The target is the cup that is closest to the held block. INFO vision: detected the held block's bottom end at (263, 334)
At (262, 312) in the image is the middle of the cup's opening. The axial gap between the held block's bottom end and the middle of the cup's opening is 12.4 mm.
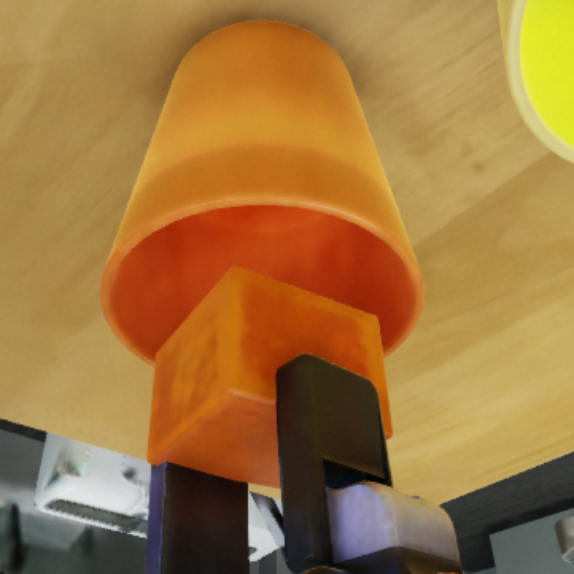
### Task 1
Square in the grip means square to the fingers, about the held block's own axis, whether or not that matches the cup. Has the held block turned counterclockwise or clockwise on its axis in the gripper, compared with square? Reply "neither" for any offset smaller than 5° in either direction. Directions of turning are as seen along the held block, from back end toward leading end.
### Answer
Counterclockwise

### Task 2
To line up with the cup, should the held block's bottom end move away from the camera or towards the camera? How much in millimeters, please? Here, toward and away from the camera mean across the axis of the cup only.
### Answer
Away, 8 mm

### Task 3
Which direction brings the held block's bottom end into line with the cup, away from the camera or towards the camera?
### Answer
Away

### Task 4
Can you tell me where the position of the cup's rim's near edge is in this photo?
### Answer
(261, 204)

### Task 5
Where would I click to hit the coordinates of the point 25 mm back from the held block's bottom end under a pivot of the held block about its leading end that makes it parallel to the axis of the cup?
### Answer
(264, 437)

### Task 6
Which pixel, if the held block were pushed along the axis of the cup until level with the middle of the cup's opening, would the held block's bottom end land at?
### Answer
(262, 290)

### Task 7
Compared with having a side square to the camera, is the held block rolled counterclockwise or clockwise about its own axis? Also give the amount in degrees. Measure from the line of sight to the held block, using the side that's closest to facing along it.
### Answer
Clockwise, 32.8°

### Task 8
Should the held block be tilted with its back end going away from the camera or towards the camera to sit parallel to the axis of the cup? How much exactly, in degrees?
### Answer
Towards, 0.8°

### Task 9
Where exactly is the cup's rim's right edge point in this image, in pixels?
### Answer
(412, 310)

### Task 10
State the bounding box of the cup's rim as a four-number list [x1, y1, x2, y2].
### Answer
[109, 205, 413, 388]

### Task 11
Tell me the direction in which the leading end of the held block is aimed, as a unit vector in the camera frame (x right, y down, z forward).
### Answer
[-0.04, -0.80, 0.60]

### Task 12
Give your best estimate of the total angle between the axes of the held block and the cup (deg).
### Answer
1.6°
